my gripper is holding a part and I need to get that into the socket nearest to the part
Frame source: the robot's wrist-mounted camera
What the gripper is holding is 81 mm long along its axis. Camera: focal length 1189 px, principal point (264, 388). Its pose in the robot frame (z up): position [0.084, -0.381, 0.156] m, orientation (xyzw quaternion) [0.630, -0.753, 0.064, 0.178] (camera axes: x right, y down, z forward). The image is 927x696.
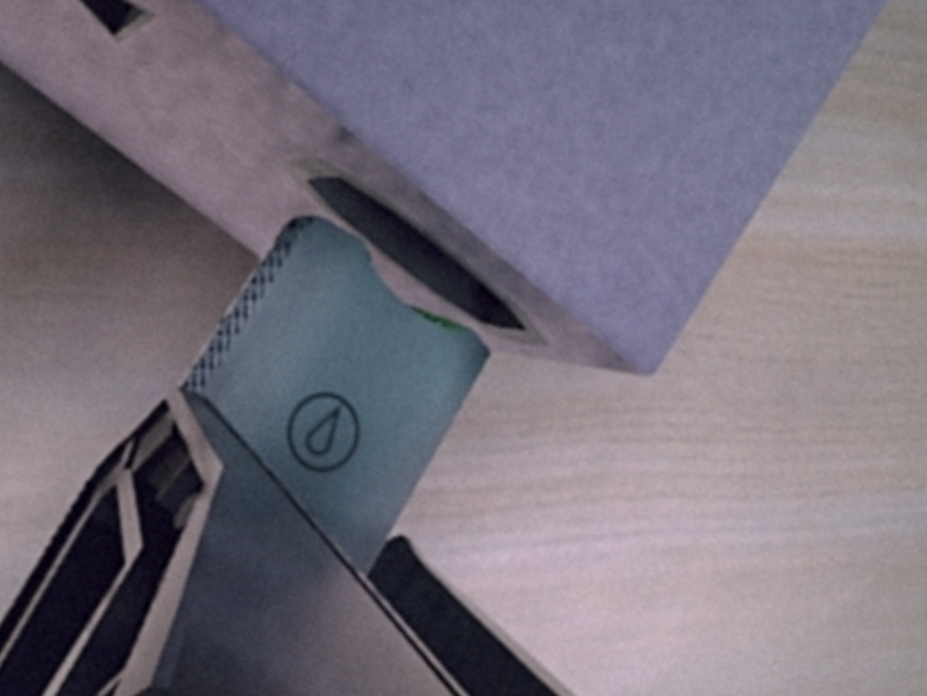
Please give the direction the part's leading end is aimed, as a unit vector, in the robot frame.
[0.71, -0.70, -0.09]
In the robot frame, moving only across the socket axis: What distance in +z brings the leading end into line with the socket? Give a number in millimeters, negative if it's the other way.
2
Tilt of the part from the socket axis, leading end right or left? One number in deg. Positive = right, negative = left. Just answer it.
-2
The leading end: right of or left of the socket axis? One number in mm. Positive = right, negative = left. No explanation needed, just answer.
-1
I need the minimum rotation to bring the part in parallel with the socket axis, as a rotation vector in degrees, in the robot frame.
[-4, -4, 0]
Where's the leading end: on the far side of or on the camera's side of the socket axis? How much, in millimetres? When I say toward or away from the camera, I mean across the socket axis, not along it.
2 mm to the far side
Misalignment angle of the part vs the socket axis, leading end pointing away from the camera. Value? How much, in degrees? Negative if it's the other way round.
5
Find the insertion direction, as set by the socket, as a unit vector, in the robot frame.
[0.71, -0.70, 0.00]
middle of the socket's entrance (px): (417, 255)
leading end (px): (389, 288)
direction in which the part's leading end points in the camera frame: [0.52, -0.84, 0.18]
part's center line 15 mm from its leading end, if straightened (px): (306, 413)
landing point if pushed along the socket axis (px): (409, 256)
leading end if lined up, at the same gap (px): (396, 288)
